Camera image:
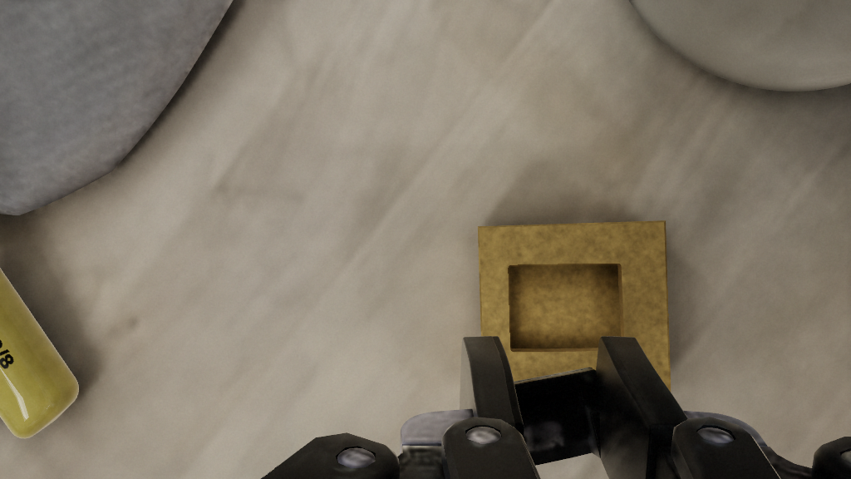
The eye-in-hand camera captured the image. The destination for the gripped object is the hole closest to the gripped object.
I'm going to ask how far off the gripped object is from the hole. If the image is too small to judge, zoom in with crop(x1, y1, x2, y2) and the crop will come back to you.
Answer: crop(350, 109, 720, 479)
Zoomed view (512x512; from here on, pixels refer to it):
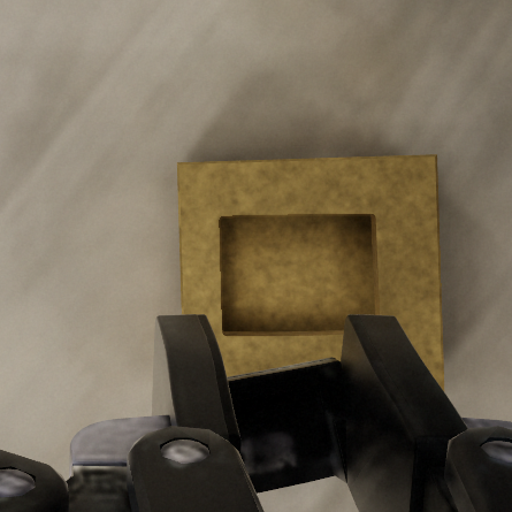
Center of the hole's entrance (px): (299, 274)
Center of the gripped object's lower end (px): (269, 427)
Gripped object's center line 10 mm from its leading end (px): (283, 441)
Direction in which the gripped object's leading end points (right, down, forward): [-0.04, 0.02, 1.00]
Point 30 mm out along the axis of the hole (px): (315, 290)
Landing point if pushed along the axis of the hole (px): (259, 390)
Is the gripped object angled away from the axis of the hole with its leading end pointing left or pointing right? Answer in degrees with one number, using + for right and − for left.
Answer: -7
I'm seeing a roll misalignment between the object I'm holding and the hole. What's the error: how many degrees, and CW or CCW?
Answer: 10° CCW
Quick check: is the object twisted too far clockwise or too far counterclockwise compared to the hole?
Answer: counterclockwise
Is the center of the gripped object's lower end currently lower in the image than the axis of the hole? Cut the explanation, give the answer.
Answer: Yes
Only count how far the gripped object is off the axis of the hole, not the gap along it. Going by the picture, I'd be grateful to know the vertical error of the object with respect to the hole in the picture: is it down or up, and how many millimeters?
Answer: Down, 19.7 mm
